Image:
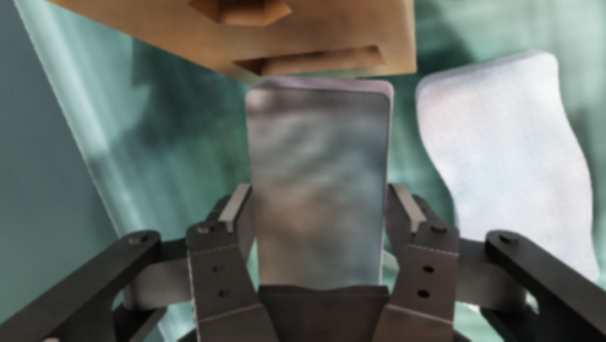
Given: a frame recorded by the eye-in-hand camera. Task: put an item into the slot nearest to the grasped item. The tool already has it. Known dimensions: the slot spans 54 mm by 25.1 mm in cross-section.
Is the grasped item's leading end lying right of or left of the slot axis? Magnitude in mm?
Right, 4.0 mm
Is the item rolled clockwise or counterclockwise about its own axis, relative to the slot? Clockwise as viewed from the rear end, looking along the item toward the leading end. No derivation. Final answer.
Clockwise
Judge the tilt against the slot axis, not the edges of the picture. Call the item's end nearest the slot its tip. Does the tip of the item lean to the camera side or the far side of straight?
It leans to the camera side, by 26°.
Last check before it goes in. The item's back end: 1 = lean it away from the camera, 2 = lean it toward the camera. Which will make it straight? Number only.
2
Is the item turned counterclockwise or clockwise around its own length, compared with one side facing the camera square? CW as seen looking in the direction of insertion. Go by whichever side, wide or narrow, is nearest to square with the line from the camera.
Counterclockwise
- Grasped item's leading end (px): [320, 83]
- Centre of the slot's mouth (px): [309, 63]
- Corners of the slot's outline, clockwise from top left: [229, 61], [377, 45], [386, 64], [260, 76]
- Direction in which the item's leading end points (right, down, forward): [-0.01, -0.94, -0.33]
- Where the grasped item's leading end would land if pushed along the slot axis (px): [320, 61]
